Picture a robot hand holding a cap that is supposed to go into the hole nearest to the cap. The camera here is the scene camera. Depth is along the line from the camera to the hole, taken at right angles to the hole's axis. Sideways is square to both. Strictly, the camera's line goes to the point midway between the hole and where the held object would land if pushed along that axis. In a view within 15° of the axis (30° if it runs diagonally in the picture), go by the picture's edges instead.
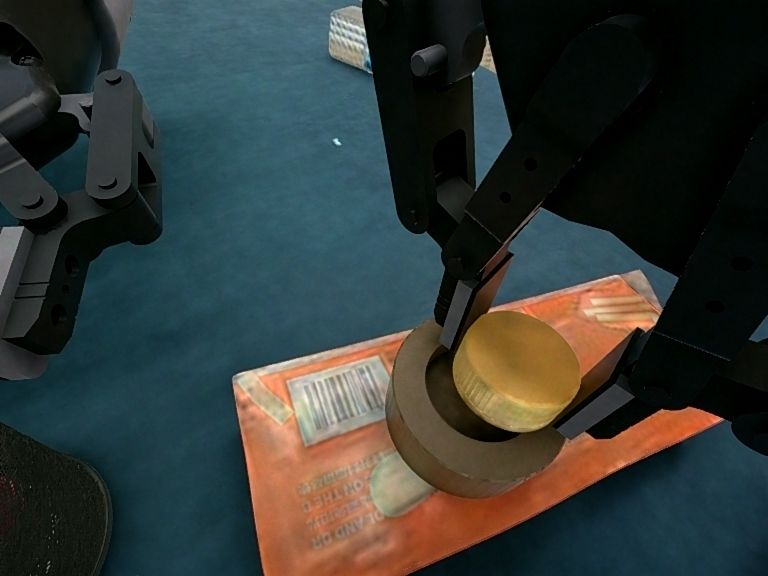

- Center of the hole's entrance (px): (480, 384)
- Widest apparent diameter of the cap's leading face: 117 px
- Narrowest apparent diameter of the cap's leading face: 85 px
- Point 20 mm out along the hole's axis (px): (498, 357)
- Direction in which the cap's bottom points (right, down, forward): [-0.12, 0.69, 0.72]
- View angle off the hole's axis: 32°
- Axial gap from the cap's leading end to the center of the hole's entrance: 3.2 mm
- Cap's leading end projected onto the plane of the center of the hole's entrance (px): (502, 383)
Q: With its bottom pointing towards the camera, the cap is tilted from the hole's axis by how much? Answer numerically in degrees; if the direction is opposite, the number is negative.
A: 4
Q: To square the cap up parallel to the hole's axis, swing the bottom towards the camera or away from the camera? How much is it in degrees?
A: 4° away
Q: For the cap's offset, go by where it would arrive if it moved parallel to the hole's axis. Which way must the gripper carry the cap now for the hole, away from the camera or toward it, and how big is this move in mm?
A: Toward the camera, 6.1 mm.
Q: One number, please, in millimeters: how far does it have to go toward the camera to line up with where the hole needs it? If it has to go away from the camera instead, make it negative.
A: +6.1 mm
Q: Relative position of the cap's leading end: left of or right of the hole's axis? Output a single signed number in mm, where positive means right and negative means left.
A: 5.9
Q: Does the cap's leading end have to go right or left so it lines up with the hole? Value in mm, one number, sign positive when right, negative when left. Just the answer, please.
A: -5.9
